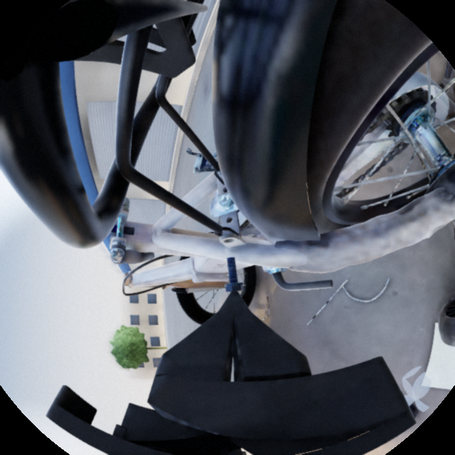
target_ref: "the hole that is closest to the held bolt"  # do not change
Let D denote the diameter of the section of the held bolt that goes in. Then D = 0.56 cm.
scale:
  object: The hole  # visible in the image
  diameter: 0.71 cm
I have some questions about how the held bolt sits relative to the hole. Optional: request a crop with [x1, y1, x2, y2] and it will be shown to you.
[170, 210, 270, 310]
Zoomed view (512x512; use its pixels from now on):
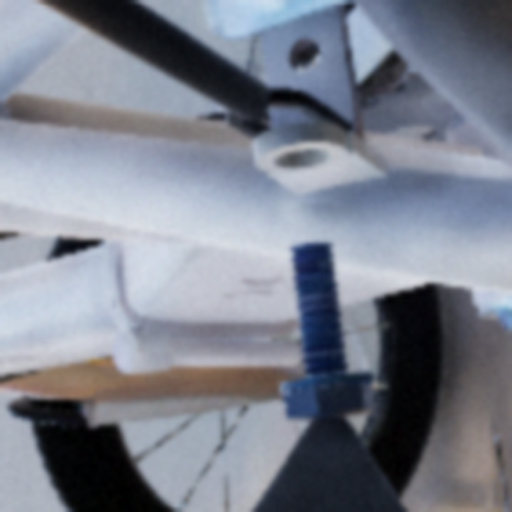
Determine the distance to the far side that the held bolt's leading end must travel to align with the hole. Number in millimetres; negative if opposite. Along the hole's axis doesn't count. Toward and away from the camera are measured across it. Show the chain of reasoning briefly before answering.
Leading end at (311, 247), hole at (302, 159)
Gap along the axis ≈ 11.0 mm
Pushed straight in, it lands at (302, 167)
Its miss has a component of 8.1 px to the far side
Scale that way ≈ 2.53 px/mm
Offset = 8.1 / 2.53 = 3.2 mm
Answer: -3.2
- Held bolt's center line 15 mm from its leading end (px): (325, 362)
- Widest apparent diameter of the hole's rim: 56 px
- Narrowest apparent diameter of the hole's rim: 19 px
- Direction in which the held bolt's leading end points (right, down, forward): [-0.11, -0.92, 0.36]
